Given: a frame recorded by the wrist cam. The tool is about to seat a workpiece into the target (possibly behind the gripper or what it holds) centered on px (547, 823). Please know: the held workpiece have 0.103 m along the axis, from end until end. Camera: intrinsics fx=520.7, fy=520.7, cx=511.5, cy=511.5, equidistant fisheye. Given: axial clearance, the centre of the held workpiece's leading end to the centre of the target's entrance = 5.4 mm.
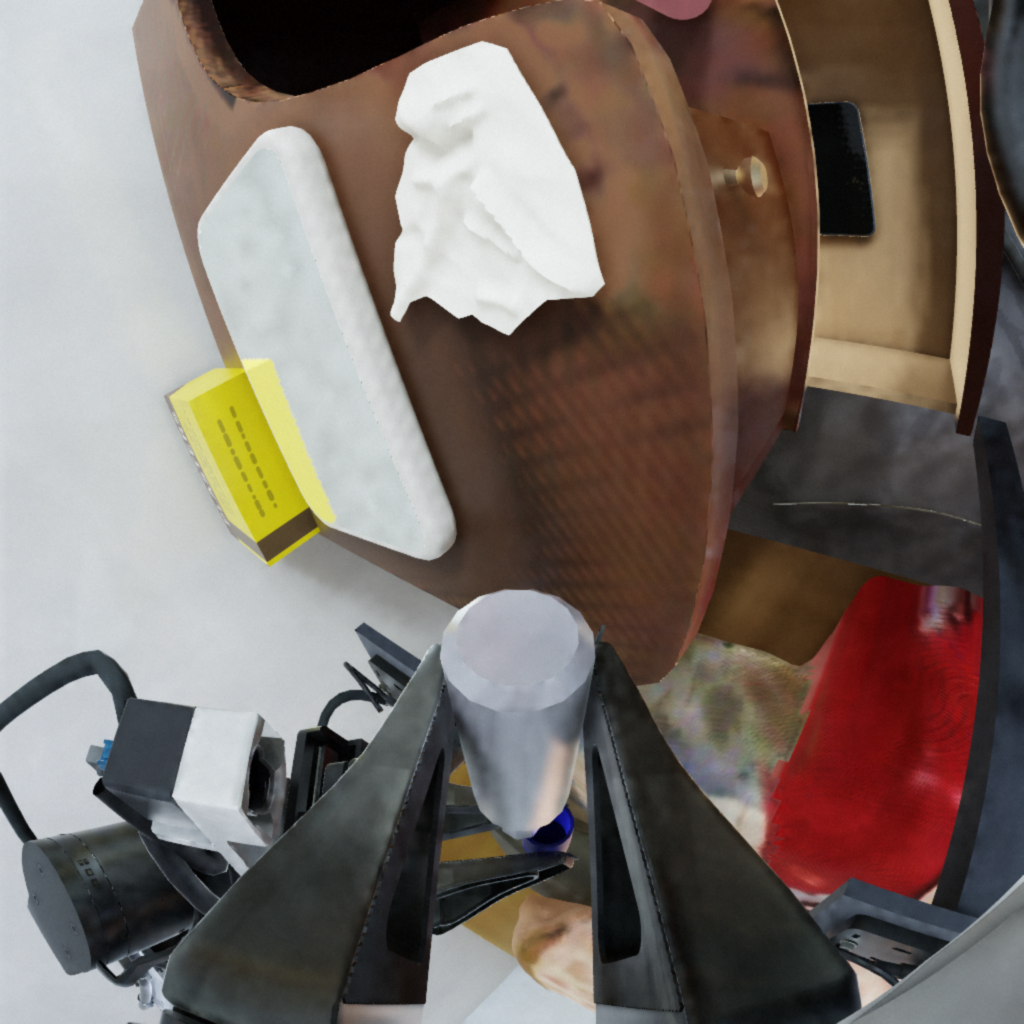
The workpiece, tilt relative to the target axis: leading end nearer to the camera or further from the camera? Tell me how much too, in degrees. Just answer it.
0 deg
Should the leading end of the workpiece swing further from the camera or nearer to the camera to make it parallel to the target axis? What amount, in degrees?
0 deg
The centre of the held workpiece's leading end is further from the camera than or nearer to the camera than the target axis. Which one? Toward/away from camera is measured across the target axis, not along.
Nearer
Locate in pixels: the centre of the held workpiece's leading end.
(520, 820)
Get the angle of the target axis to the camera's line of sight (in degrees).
17 deg
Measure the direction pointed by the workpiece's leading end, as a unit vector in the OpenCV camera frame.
[0.02, 0.77, 0.63]
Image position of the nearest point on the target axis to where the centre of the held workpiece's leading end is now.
(548, 818)
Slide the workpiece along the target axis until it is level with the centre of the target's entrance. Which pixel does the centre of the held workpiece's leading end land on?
(521, 825)
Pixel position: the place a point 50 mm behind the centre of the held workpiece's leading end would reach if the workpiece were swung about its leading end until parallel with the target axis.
(518, 762)
